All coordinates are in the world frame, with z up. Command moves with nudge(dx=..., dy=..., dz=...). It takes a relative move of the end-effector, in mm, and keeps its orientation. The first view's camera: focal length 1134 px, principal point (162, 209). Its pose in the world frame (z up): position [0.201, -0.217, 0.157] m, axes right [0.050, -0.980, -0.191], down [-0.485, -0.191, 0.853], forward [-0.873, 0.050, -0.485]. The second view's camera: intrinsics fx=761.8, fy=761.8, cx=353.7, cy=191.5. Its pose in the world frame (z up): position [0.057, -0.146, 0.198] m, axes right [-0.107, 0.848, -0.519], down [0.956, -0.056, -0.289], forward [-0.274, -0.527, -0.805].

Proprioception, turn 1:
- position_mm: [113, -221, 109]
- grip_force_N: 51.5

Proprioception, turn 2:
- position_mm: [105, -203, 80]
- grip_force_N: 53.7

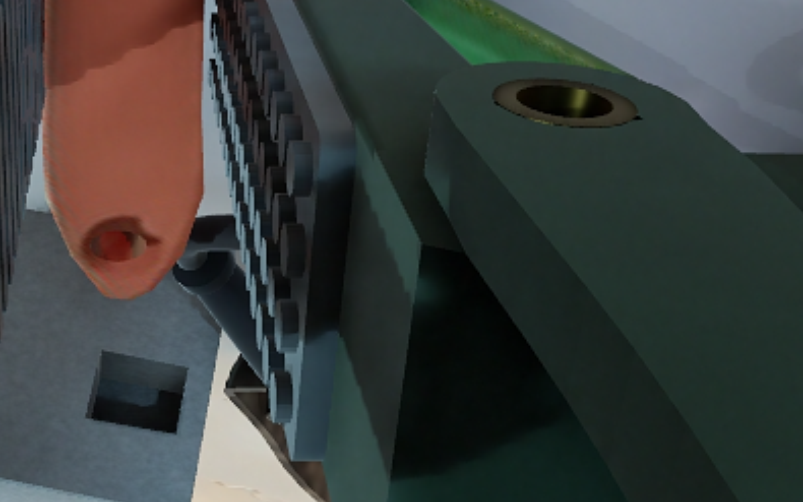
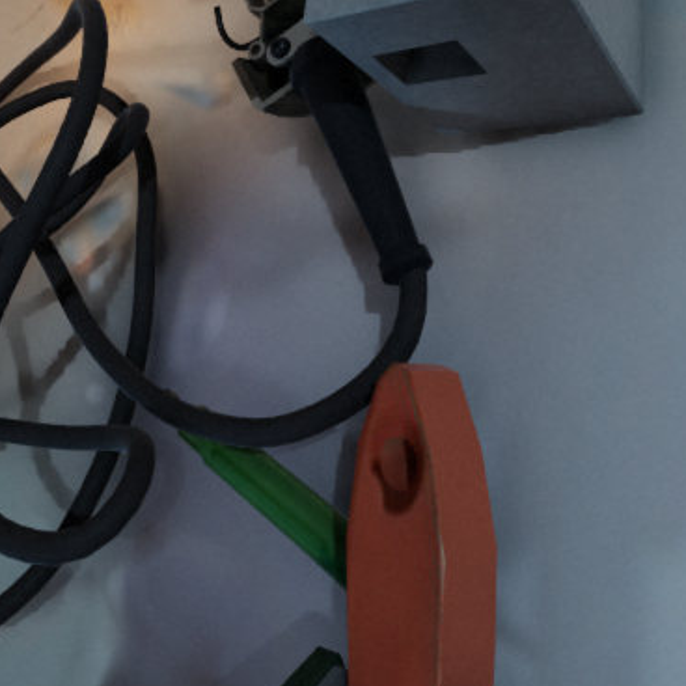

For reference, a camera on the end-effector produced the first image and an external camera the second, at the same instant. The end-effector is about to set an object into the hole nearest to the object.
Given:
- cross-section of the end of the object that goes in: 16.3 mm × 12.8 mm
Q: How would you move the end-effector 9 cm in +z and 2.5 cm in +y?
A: nudge(dx=0, dy=25, dz=90)
